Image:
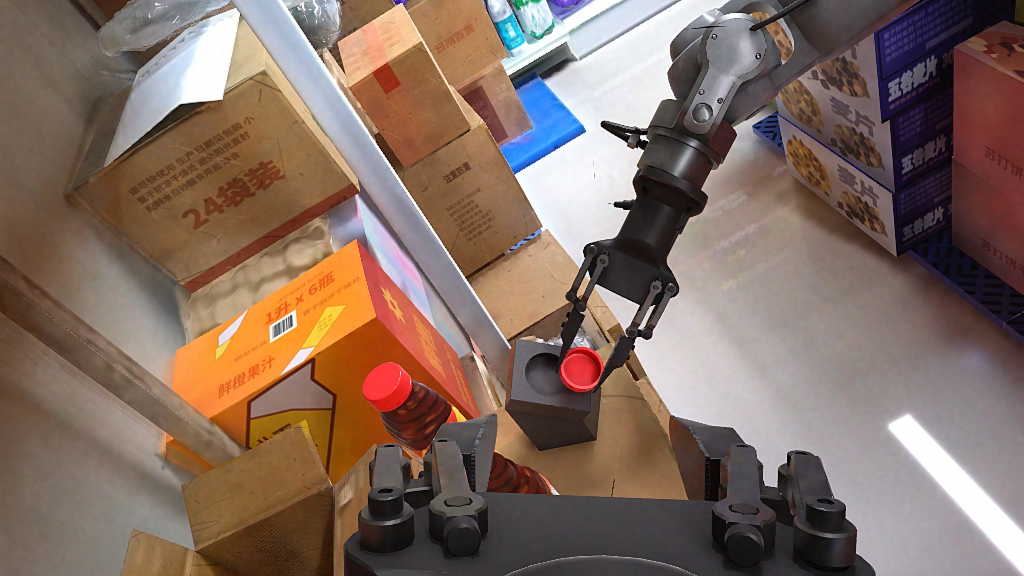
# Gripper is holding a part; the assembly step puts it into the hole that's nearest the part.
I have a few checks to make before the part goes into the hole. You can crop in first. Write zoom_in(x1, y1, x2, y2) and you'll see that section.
zoom_in(480, 260, 670, 450)
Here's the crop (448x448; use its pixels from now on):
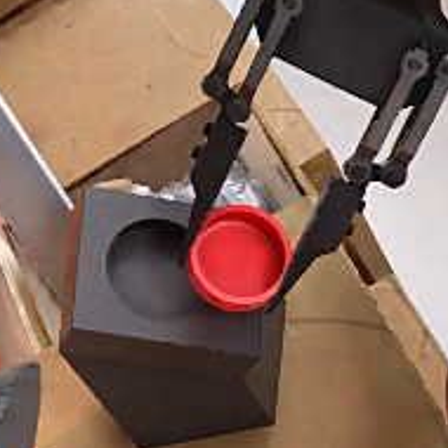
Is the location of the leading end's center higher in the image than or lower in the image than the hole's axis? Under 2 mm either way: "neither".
Lower
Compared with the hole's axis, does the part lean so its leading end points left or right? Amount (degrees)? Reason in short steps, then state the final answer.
Leading end at (234, 264)
10 mm back along its center line: (238, 258)
If it were straight, that would be at (241, 254)
The difference has a component of 3.4 px left
At about 2.47 px/mm, that's 3.4 / 2.47 = 1.4 mm
Its rear end leans asin(1.4 / 10) = 8° that way, so its leading end points right
So: Right, 8 degrees
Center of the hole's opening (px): (159, 268)
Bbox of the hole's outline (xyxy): [106, 218, 211, 320]
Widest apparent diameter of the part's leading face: 97 px
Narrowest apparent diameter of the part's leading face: 92 px
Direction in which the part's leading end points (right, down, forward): [-0.05, 0.34, 0.94]
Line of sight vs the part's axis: 15 degrees
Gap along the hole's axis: 18.5 mm
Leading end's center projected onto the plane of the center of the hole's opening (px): (222, 280)
